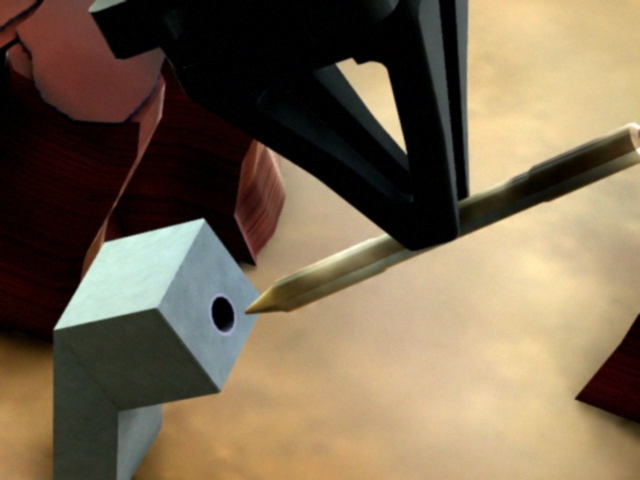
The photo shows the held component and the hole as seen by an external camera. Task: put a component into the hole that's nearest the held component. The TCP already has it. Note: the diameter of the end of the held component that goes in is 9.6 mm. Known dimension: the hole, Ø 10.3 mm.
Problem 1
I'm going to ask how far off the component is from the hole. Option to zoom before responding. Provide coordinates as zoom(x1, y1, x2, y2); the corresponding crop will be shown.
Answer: zoom(100, 190, 300, 390)
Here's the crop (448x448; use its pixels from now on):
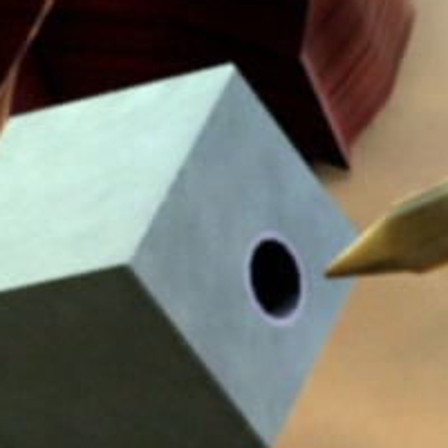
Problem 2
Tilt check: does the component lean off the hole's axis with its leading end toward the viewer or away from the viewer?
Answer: toward
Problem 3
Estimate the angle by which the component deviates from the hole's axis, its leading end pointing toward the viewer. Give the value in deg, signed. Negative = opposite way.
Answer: 4
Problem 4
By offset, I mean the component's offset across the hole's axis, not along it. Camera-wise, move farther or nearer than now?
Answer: Farther
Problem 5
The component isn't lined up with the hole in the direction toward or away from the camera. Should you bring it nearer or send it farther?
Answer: Farther
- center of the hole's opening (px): [275, 278]
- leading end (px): [326, 274]
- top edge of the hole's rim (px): [267, 238]
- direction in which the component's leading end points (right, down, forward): [-0.79, 0.35, 0.50]
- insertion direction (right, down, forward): [-0.80, 0.18, 0.57]
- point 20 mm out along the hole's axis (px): [400, 252]
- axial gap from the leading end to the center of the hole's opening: 15.2 mm
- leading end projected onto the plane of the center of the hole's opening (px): [231, 294]
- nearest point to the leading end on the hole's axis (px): [370, 258]
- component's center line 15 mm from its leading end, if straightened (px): [423, 254]
